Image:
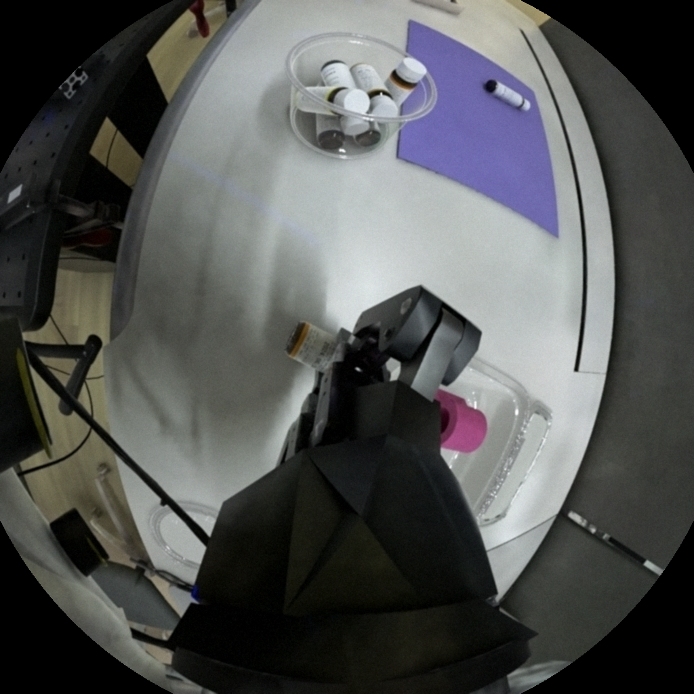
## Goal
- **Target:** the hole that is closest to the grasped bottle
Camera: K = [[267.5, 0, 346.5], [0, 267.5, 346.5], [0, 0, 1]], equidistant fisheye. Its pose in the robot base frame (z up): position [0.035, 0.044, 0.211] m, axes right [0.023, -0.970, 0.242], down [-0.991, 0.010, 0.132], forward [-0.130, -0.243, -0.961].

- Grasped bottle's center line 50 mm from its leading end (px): (319, 350)
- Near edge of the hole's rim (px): (448, 425)

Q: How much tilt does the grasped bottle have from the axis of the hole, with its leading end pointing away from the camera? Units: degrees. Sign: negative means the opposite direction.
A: +1

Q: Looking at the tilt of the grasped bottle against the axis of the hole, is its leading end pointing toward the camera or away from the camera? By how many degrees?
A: Away, 1 degree
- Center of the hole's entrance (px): (439, 421)
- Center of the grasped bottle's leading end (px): (383, 381)

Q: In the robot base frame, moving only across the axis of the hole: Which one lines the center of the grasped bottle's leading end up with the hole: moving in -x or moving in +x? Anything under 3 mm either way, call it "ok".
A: -x

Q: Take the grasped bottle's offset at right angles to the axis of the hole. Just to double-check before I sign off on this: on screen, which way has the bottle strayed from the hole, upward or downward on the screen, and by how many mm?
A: Upward, 14.5 mm

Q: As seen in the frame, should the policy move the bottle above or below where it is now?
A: Below
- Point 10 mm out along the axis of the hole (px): (430, 418)
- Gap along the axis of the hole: 69.4 mm

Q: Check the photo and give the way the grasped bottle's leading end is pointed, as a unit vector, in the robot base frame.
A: [-0.46, -0.89, 0.00]

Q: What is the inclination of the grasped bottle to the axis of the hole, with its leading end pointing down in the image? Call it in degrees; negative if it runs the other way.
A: +5

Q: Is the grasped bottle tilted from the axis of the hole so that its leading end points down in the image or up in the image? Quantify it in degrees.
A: Down, 5 degrees

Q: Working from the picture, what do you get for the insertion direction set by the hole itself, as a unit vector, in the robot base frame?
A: [-0.38, -0.92, 0.00]

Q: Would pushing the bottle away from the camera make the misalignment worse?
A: No

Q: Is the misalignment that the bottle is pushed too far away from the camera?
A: No
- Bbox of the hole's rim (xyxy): [429, 407, 449, 435]
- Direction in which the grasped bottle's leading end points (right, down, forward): [0.85, 0.44, 0.27]
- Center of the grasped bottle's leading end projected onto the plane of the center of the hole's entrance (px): (453, 407)
